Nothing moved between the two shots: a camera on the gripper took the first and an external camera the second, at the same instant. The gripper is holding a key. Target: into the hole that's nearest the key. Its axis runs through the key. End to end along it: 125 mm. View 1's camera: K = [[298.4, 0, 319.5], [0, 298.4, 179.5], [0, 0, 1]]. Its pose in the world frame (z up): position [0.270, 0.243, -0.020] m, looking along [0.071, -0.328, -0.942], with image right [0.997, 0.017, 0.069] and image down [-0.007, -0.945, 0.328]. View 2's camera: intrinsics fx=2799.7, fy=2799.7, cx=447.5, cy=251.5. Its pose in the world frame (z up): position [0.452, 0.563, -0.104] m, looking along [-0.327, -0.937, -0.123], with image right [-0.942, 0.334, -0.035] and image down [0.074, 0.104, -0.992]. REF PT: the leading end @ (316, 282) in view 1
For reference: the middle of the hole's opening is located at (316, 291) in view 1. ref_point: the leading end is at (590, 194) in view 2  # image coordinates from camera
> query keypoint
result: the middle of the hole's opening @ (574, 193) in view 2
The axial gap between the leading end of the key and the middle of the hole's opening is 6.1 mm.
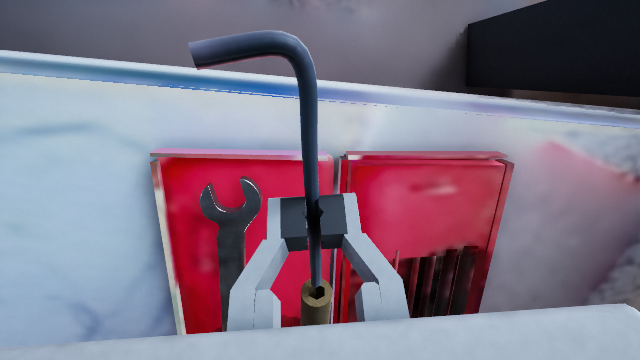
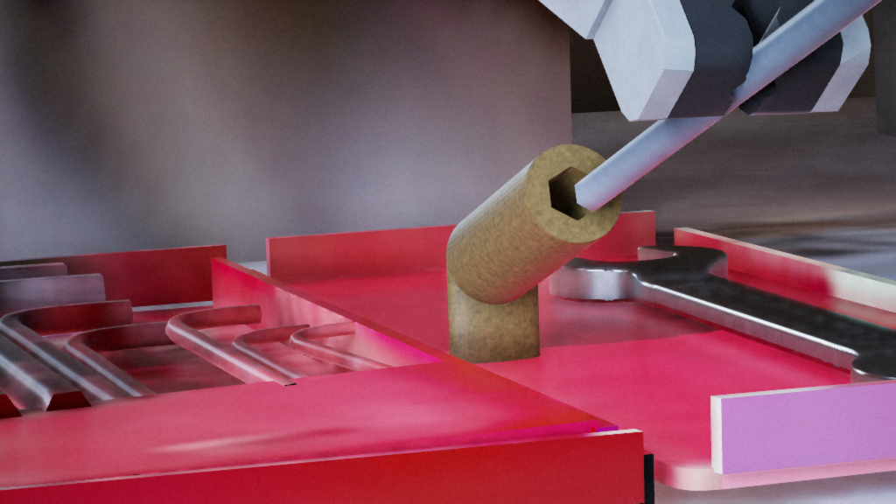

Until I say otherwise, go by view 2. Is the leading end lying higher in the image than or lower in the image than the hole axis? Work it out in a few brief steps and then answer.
Leading end at (590, 194), hole at (574, 193)
Gap along the axis ≈ 6.1 mm
Pushed straight in, it lands at (577, 203)
Its miss has a component of 10.3 px down in the image
Scale that way ≈ 5.78 px/mm
Offset = 10.3 / 5.78 = 1.8 mm
So: Lower
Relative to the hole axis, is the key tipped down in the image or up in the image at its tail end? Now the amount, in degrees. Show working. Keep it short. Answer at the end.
Leading end at (590, 194)
50 mm back along its center line: (725, 93)
If it were straight, that would be at (708, 103)
The difference has a component of 11.9 px up in the image
At about 6.43 px/mm, that's 11.9 / 6.43 = 1.9 mm
Its tail end leans asin(1.9 / 50) = 2° that way, so its leading end points down in the image
So: Up, 2°
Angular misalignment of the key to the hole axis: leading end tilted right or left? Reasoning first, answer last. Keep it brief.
Leading end at (590, 194)
50 mm back along its center line: (725, 93)
If it were straight, that would be at (708, 103)
The difference has a component of 18.6 px right
At about 6.29 px/mm, that's 18.6 / 6.29 = 3.0 mm
Its tail end leans asin(3.0 / 50) = 3° that way, so its leading end points left
So: Left
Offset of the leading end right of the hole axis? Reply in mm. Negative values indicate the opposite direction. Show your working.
Leading end at (590, 194), hole at (574, 193)
Gap along the axis ≈ 6.1 mm
Pushed straight in, it lands at (577, 203)
Its miss has a component of 3.2 px right
Scale that way ≈ 5.68 px/mm
Offset = 3.2 / 5.68 = 0.6 mm
So: 0.6
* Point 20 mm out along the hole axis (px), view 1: (317, 270)
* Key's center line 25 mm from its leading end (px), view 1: (314, 254)
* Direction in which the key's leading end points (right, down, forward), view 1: [0.02, 0.75, 0.66]
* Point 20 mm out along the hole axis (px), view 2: (617, 159)
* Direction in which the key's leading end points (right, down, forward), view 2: [-0.36, 0.28, 0.89]
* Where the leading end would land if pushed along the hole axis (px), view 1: (315, 288)
